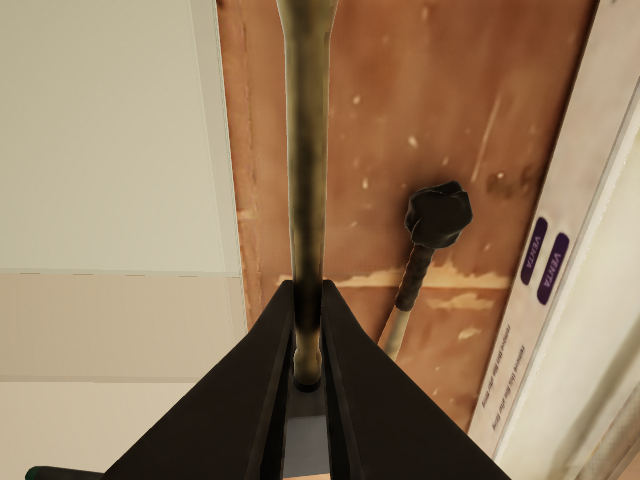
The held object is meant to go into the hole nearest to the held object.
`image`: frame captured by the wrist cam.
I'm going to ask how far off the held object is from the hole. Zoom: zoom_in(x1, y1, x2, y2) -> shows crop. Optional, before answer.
zoom_in(240, 290, 370, 420)
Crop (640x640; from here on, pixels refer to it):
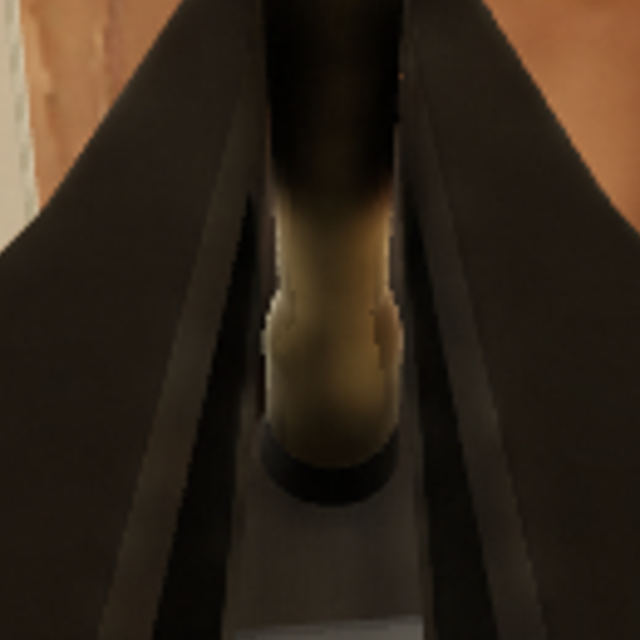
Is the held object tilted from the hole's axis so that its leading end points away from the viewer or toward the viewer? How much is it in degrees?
3.8° away
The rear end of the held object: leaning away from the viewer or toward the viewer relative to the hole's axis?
Toward
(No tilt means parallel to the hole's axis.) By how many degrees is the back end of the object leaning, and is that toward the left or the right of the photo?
5.8°, toward the left.
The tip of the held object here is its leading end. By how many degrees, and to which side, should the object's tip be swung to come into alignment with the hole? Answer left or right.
5.8 degrees, left
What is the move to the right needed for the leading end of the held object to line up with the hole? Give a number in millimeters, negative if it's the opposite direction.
0.0
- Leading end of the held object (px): (333, 414)
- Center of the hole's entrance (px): (328, 442)
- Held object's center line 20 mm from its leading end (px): (333, 233)
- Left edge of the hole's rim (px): (257, 429)
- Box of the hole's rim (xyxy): [256, 382, 400, 506]
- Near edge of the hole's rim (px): (318, 505)
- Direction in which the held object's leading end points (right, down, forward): [-0.02, 0.84, 0.54]
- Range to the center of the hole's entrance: 13.7 cm
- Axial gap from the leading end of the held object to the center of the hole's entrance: 2.7 mm
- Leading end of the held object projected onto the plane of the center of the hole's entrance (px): (329, 438)
